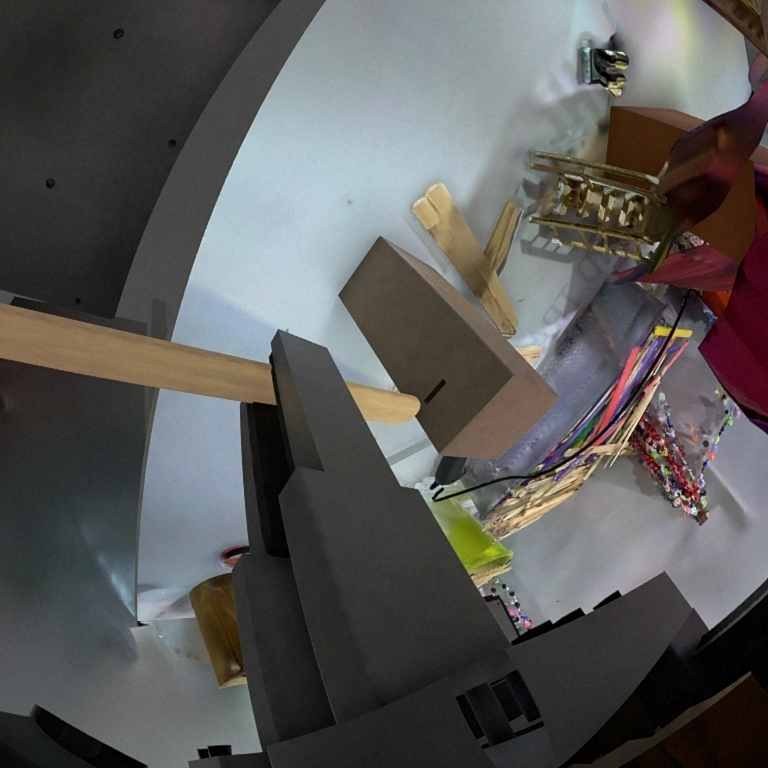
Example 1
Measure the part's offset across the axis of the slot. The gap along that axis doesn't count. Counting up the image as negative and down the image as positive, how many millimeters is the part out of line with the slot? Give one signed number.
+8 mm

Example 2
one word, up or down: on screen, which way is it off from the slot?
down

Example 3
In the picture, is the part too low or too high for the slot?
It's too low in the picture.

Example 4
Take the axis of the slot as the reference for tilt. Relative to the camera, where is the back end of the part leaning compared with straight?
Toward the camera

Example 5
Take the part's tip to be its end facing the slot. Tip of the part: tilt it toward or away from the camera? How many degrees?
Toward, 2°

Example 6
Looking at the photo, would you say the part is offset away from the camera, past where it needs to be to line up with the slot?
No

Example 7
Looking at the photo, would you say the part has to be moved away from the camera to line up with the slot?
Yes

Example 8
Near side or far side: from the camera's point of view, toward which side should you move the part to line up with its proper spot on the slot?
Far side
